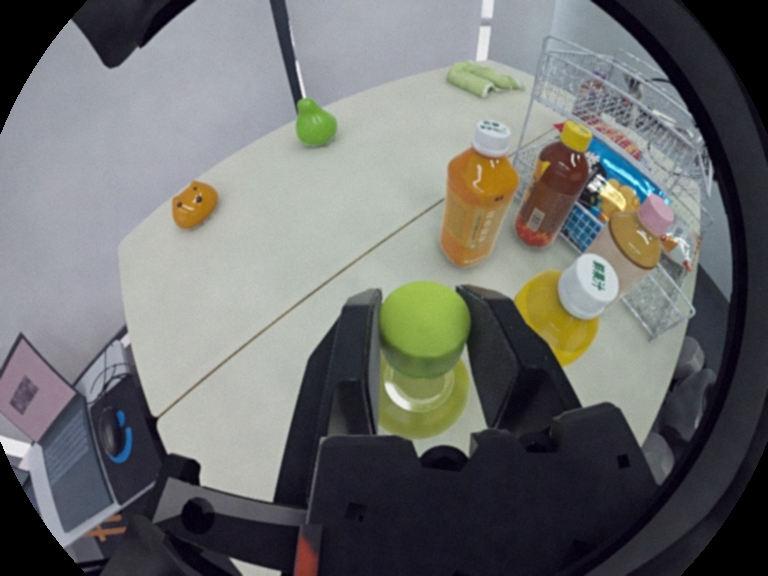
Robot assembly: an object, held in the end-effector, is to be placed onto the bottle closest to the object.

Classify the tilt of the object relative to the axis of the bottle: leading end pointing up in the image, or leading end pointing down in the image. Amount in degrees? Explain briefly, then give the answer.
Leading end at (422, 343)
10 mm back along its center line: (423, 328)
If it were straight, that would be at (423, 333)
The difference has a component of 5.3 px up in the image
At about 2.87 px/mm, that's 5.3 / 2.87 = 1.8 mm
Its top leans asin(1.8 / 10) = 10° that way, so its leading end points down in the image
Answer: Down, 10 degrees
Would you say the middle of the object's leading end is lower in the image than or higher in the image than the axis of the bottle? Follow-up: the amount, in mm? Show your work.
Leading end at (422, 343), bottle at (421, 369)
Gap along the axis ≈ 12.7 mm
Pushed straight on, it lands at (420, 352)
Its miss has a component of 16.8 px up in the image
Scale that way ≈ 2.43 px/mm
Offset = 16.8 / 2.43 = 6.9 mm
Answer: Higher, 6.9 mm
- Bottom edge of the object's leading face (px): (424, 381)
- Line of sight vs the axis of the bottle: 13 degrees
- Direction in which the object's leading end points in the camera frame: [0.06, 0.63, 0.77]
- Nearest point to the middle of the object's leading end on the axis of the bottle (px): (423, 361)
